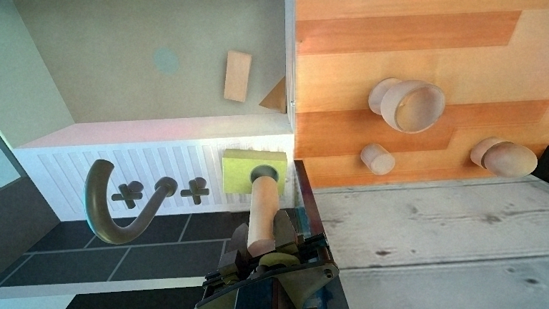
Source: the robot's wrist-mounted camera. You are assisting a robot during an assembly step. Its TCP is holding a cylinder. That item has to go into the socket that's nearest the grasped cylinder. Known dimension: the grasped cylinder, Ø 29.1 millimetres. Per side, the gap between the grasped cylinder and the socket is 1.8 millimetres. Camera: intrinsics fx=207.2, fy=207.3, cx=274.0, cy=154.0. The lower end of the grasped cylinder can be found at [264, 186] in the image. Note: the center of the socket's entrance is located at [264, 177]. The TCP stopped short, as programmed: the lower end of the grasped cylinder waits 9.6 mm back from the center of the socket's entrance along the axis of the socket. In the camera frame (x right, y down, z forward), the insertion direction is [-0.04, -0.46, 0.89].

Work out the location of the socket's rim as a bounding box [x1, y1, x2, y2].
[250, 165, 277, 188]
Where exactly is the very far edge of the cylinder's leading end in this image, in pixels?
[264, 196]
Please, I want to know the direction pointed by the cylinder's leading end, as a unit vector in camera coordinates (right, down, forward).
[-0.05, -0.45, 0.89]
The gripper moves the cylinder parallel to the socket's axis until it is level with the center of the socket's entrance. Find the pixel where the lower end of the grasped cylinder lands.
[264, 181]
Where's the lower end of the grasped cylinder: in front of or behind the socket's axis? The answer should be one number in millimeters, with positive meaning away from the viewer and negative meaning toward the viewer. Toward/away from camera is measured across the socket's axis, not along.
+6.6
